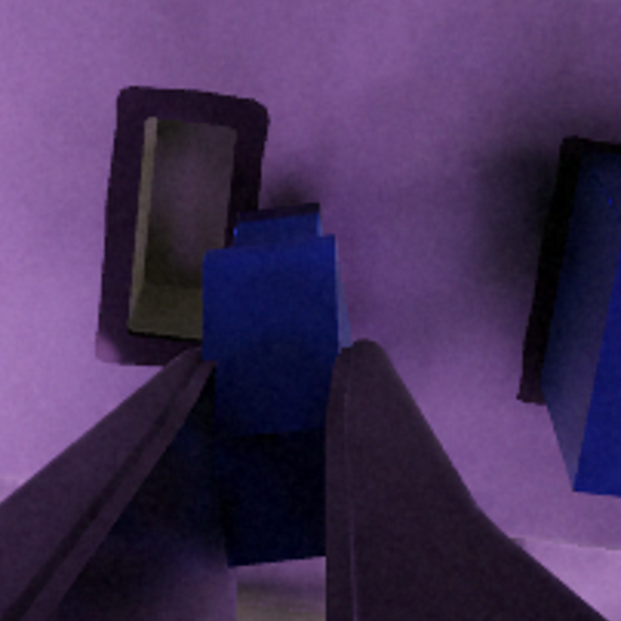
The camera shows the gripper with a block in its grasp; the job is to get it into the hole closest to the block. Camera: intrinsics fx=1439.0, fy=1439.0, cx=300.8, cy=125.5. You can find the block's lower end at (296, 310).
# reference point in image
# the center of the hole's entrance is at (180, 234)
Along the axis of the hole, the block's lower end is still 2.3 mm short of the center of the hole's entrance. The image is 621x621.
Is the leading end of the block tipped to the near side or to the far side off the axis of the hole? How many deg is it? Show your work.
If it were straight, the block would be seen about 25° from end-on
It's seen about 28° from end-on
Its rear end leans 28 - 25 = 3° to the far side, so its leading end points to the near side
Final answer: 3° to the near side
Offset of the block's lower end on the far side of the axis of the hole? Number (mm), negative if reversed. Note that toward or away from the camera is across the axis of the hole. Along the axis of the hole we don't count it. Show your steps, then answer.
Leading end at (296, 310), hole at (180, 234)
Gap along the axis ≈ 2.3 mm
Pushed straight in, it lands at (297, 298)
Its miss has a component of 44.1 px to the far side
Scale that way ≈ 11.2 px/mm
Offset = 44.1 / 11.2 = 3.9 mm
Final answer: 3.9
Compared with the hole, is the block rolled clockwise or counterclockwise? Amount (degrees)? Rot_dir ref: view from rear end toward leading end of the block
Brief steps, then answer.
Across its leading end, its midline runs from (256, 315) to (337, 305)
Matched to the hole, that would run from (256, 305) to (337, 315)
So it's rolled about 16° counterclockwise
Final answer: 16° counterclockwise
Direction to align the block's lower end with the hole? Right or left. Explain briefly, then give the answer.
Leading end at (296, 310), hole at (180, 234)
Gap along the axis ≈ 2.3 mm
Pushed straight in, it lands at (297, 298)
Its miss has a component of 126.6 px right
Scale that way ≈ 12.18 px/mm
Offset = 126.6 / 12.18 = 10.4 mm
Final answer: Left
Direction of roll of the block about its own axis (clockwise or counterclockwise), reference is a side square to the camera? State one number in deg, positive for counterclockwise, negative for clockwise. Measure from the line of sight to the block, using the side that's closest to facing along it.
13
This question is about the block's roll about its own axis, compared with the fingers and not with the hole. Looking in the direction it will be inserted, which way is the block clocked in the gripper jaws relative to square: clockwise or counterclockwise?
Counterclockwise
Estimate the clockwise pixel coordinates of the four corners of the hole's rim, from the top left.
(144, 115), (238, 126), (214, 346), (124, 335)
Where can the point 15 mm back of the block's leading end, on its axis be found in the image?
(289, 408)
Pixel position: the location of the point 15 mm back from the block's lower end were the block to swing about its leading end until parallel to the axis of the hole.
(290, 400)
